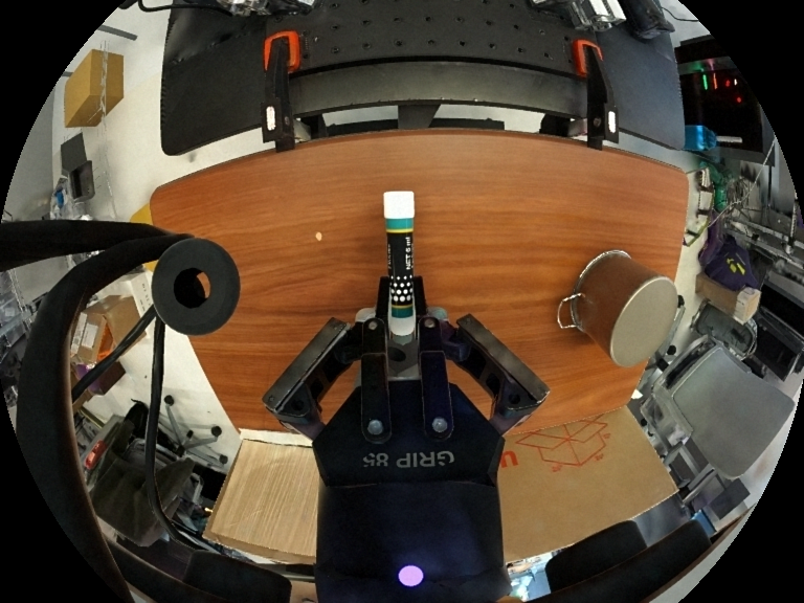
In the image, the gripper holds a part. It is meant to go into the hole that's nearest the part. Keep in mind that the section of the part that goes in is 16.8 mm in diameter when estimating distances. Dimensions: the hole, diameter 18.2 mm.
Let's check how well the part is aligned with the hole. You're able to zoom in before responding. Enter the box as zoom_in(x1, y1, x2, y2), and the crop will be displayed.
zoom_in(340, 250, 490, 400)
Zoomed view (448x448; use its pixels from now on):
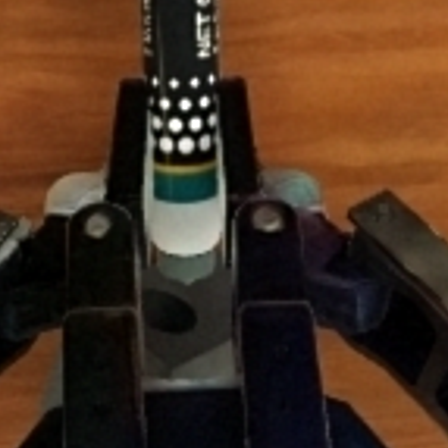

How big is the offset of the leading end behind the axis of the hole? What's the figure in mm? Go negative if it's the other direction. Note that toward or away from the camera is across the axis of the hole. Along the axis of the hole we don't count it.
-12

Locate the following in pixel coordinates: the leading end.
(187, 283)

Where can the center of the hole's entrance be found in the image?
(164, 310)

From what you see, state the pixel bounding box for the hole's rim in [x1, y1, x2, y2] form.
[130, 289, 197, 333]

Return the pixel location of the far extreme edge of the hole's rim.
(171, 293)

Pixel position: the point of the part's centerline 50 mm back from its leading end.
(181, 77)

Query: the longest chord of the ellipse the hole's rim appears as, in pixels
70 px

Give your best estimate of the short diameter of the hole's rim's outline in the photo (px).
39 px

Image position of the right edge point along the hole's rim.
(196, 323)

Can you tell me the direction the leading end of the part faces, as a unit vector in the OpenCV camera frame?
[0.03, 0.94, 0.35]

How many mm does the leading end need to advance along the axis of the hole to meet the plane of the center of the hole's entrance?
18 mm

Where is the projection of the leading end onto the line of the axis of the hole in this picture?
(186, 255)

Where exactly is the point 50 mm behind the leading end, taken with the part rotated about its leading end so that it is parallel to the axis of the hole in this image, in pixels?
(261, 95)

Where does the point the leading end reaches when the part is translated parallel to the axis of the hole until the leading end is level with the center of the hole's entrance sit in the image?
(164, 339)
